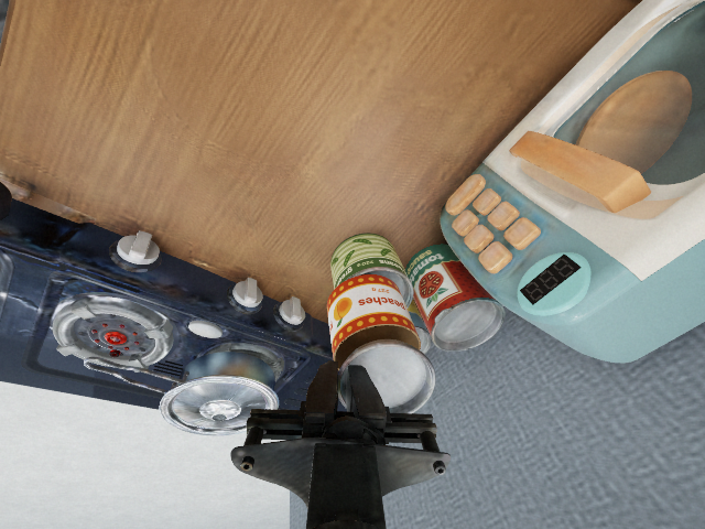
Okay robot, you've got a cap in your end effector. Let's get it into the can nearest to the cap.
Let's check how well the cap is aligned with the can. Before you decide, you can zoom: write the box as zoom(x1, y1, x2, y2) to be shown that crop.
zoom(310, 290, 460, 440)
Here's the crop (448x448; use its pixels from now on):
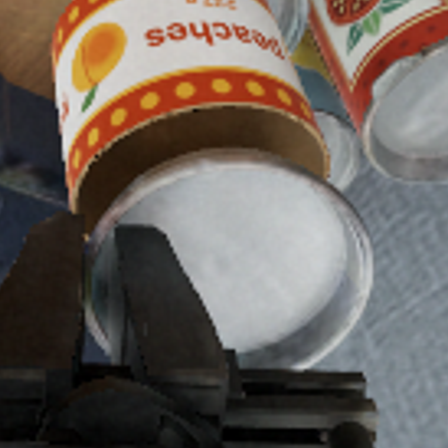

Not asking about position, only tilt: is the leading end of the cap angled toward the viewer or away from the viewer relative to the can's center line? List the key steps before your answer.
If it were straight, the cap would be seen about 59° from end-on
It's seen about 43° from end-on
Its back end leans 59 - 43 = 16° toward the viewer, so its leading end points away from the viewer
So: Away

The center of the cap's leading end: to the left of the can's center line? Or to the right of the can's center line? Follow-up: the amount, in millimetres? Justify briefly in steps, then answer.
Leading end at (221, 254), can at (201, 190)
Gap along the axis ≈ 17.5 mm
Pushed straight in, it lands at (204, 191)
Its miss has a component of 2.6 px to the right
Scale that way ≈ 4.04 px/mm
Offset = 2.6 / 4.04 = 0.6 mm
So: 0.6 mm right

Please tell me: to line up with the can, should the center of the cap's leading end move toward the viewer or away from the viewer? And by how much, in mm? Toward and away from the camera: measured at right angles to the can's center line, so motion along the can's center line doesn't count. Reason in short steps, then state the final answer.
Leading end at (221, 254), can at (201, 190)
Gap along the axis ≈ 17.5 mm
Pushed straight in, it lands at (204, 191)
Its miss has a component of 1.5 px away from the viewer
Scale that way ≈ 2.41 px/mm
Offset = 1.5 / 2.41 = 0.6 mm
So: 0.6 mm toward

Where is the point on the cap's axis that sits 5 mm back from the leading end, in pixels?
(224, 270)

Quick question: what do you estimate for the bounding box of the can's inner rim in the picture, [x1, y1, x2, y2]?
[76, 104, 325, 264]

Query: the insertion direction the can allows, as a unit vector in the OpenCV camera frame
[-0.15, -0.60, 0.78]

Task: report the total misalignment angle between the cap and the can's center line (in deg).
16
